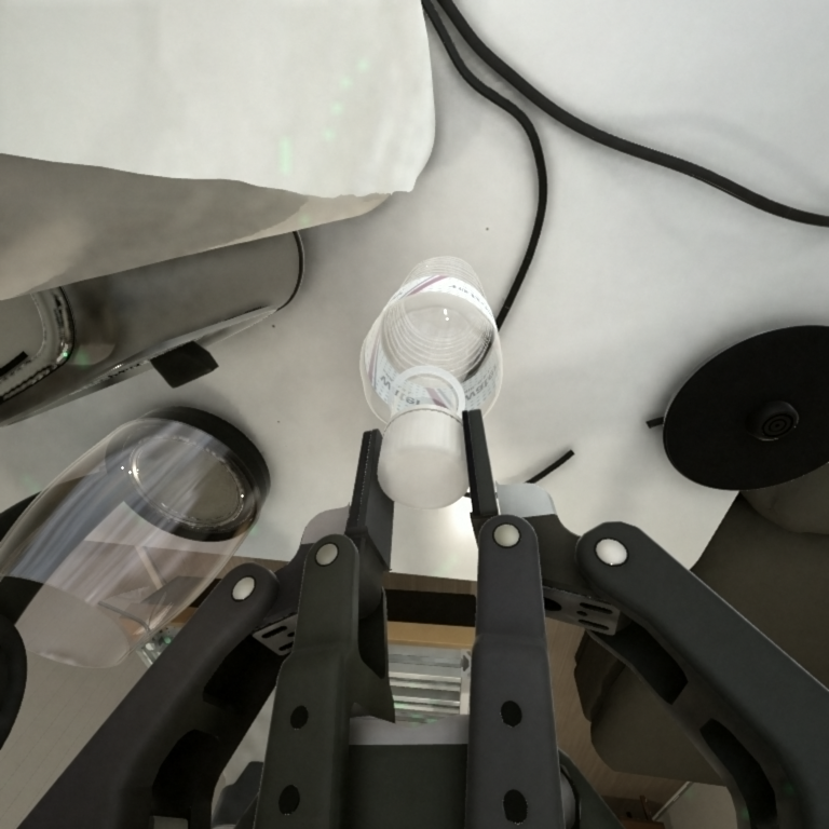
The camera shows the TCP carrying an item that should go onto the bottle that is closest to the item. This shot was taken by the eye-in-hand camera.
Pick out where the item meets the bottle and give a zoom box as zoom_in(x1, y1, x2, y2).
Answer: zoom_in(330, 380, 480, 530)
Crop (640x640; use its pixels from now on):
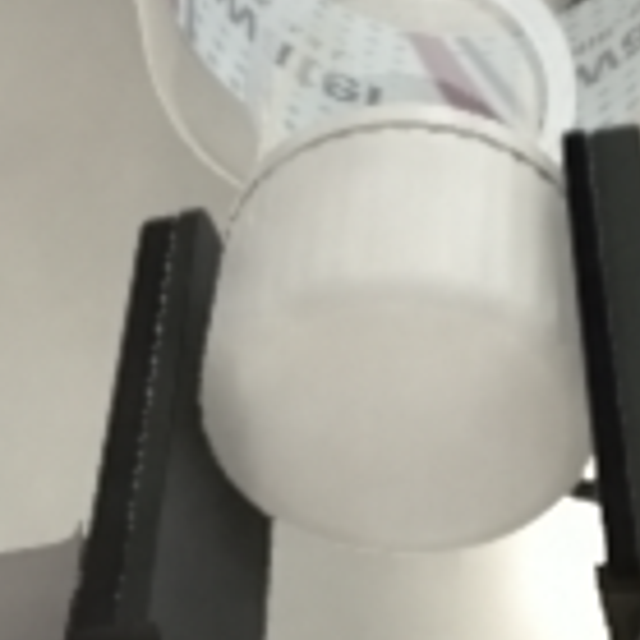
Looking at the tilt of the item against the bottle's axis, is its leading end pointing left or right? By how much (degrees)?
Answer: 3° left
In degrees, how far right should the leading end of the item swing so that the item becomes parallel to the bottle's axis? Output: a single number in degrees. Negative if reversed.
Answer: 3
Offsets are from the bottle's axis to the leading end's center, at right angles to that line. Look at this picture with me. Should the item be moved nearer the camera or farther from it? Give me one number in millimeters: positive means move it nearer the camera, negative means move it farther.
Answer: +2 mm
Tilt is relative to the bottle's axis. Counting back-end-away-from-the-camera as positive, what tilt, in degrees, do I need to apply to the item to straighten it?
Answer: -5 degrees
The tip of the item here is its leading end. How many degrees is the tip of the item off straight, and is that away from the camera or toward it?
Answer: 5°, toward the camera
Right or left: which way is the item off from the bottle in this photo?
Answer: It's off to the right.
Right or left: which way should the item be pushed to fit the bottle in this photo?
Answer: It should be pushed to the left.
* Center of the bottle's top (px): (395, 199)
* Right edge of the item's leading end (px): (589, 274)
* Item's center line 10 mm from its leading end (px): (404, 344)
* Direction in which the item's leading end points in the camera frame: [0.06, -0.58, 0.81]
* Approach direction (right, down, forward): [0.10, -0.49, 0.86]
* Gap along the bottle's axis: 0.5 cm
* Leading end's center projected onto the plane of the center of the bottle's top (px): (413, 221)
